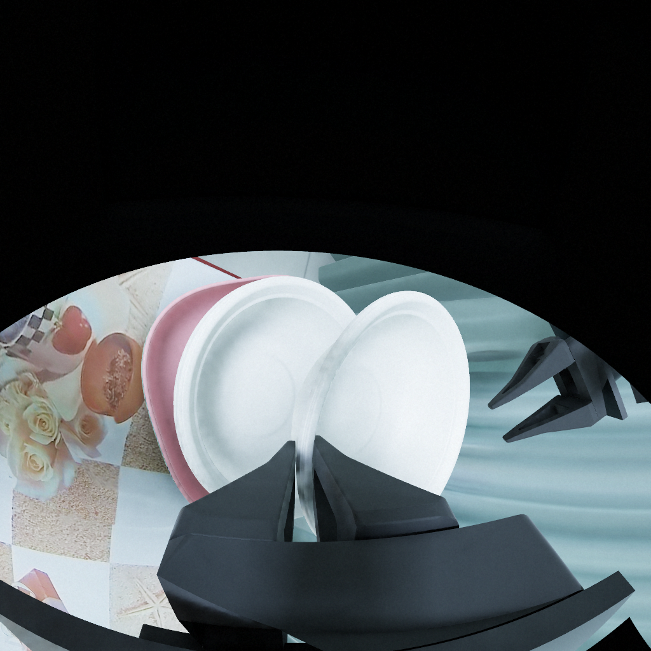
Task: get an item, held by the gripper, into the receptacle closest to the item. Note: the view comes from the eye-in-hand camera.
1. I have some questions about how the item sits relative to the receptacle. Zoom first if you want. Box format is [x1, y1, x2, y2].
[120, 251, 520, 651]
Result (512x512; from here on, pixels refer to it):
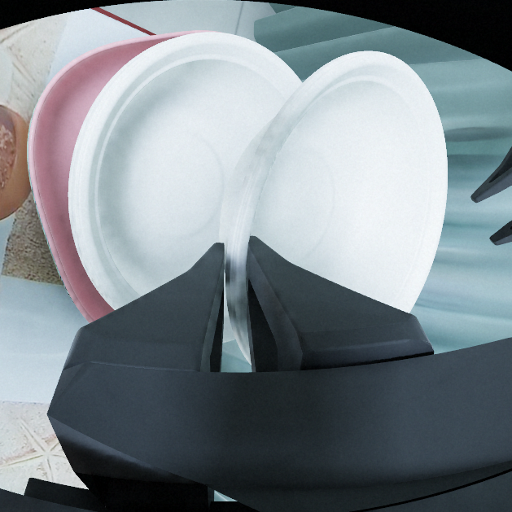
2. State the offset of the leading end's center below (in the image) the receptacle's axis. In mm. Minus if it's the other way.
3
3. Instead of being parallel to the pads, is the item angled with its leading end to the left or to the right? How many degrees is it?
Left, 37°
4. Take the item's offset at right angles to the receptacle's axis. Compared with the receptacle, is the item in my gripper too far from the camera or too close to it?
It's too far from the camera.
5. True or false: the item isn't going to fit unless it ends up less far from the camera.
True
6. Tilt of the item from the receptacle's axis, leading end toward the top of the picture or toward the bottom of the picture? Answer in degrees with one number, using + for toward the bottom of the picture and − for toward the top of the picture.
-7
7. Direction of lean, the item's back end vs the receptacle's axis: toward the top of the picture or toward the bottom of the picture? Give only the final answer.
Down
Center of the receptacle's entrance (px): (233, 193)
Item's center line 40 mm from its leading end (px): (366, 229)
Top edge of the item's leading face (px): (311, 124)
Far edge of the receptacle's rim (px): (326, 205)
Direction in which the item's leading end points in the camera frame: [-0.67, -0.03, 0.74]
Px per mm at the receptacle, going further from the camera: 1.8
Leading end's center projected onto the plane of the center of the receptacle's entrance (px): (278, 206)
